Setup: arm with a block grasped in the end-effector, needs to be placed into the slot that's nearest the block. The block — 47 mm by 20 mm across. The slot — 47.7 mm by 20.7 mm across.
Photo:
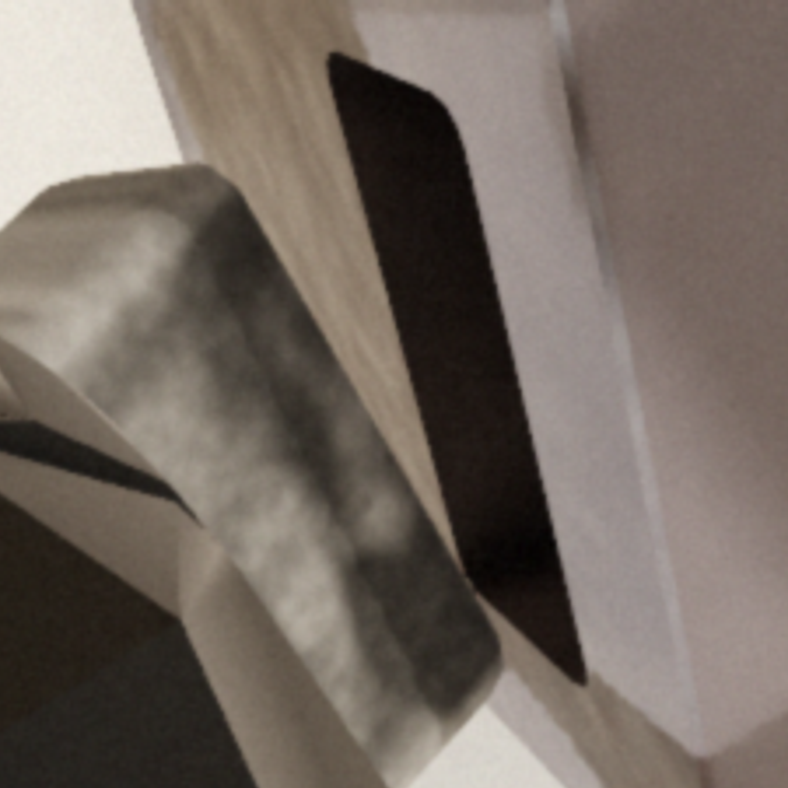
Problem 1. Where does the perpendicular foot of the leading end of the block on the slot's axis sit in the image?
(317, 450)
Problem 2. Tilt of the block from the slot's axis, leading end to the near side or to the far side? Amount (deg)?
Far side, 15°
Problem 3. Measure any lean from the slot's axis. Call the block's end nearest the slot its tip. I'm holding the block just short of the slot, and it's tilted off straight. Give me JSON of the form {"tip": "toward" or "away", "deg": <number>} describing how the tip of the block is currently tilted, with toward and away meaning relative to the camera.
{"tip": "away", "deg": 15}
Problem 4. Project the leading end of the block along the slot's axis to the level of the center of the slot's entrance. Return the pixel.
(446, 349)
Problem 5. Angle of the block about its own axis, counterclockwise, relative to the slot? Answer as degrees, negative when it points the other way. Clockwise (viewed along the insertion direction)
6
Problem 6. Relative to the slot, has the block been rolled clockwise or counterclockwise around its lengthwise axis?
Counterclockwise
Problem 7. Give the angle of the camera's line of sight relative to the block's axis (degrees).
63°
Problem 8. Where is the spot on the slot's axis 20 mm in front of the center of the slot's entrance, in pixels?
(210, 501)
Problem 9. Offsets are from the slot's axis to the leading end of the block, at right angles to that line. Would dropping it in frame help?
Yes
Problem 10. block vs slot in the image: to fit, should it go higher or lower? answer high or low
low
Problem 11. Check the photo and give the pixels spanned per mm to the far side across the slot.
4.4
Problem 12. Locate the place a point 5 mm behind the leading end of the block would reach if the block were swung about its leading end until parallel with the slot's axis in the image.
(240, 447)
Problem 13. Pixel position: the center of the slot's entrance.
(460, 382)
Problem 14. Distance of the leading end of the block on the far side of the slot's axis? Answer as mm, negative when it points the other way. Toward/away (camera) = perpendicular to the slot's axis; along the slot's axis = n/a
-0.4
